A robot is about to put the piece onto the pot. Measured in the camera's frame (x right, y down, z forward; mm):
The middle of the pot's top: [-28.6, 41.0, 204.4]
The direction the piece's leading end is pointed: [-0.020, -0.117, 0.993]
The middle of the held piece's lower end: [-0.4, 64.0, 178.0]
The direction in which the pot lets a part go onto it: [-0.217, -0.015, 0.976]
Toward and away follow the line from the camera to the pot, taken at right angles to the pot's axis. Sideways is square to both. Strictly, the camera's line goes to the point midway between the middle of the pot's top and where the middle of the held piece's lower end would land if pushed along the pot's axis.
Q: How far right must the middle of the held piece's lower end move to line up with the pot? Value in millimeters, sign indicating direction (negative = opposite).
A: -10
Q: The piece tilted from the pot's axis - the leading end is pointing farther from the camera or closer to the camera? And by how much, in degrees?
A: 0 deg
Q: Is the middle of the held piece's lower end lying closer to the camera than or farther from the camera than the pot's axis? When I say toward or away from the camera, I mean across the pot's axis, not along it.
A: farther
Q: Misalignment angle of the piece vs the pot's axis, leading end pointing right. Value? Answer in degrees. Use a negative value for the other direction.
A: +13
